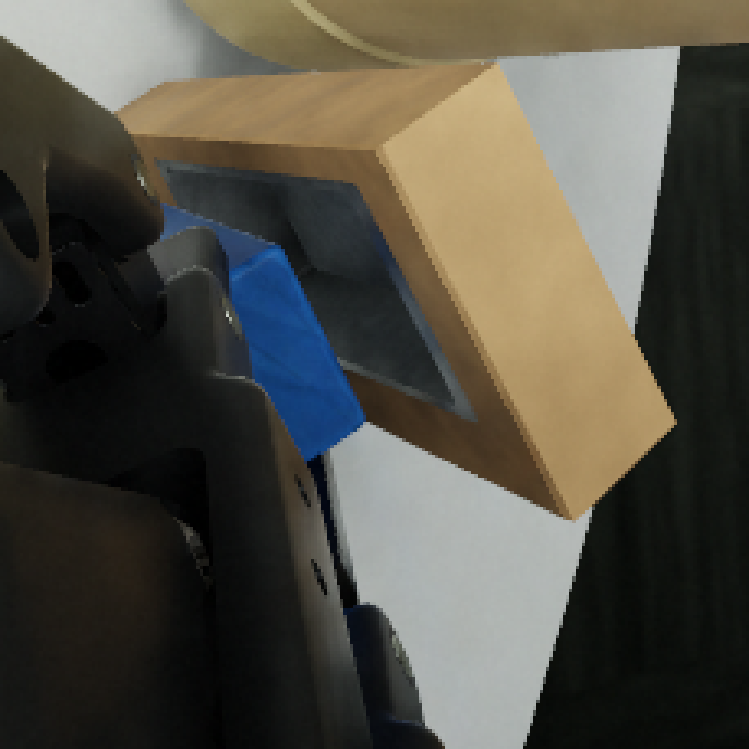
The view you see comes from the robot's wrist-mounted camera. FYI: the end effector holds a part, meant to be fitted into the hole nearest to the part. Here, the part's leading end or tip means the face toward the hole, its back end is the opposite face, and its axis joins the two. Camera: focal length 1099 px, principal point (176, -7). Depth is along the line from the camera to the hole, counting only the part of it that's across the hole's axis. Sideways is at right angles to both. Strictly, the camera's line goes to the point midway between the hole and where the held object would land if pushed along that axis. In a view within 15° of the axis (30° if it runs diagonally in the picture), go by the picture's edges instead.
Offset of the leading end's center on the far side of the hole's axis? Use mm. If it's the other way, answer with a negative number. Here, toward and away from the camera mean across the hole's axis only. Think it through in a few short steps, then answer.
Leading end at (251, 294), hole at (287, 268)
Gap along the axis ≈ 4.5 mm
Pushed straight in, it lands at (271, 279)
Its miss has a component of 19.3 px farther from the camera
Scale that way ≈ 2.0 px/mm
Offset = 19.3 / 2.0 = 9.6 mm
Answer: 9.6
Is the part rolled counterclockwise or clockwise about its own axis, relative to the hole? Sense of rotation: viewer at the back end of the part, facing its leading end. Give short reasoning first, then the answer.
Across its leading end, its midline runs from (212, 217) to (289, 370)
Matched to the hole, that would run from (213, 217) to (288, 370)
So it's rolled about 2° counterclockwise
Answer: Counterclockwise
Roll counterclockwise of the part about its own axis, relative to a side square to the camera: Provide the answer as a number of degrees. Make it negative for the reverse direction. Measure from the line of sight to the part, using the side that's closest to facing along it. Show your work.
Across its leading end, its midline runs from (212, 217) to (289, 370)
Square to the camera, that would run from (205, 218) to (298, 373)
So it's rolled about 19° clockwise
Answer: -19
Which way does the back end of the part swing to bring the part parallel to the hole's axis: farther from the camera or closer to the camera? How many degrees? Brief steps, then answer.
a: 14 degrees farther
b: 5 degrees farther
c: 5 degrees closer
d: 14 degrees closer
Leading end at (251, 294)
10 mm back along its center line: (200, 326)
If it were straight, that would be at (203, 329)
The difference has a component of 1.2 px farther from the camera
At about 1.53 px/mm, that's 1.2 / 1.53 = 0.8 mm
Its back end leans asin(0.8 / 10) = 5° that way, so its leading end points closer to the camera
Answer: c
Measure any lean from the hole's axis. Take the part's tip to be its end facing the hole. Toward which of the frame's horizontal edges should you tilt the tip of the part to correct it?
Toward the top edge
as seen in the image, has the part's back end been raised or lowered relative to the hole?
it's been raised.
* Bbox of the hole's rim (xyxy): [163, 167, 458, 406]
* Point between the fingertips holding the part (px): (204, 366)
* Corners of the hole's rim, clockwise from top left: (163, 167), (347, 193), (458, 406), (245, 320)
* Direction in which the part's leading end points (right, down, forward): [0.85, -0.44, 0.29]
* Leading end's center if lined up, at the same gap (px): (265, 283)
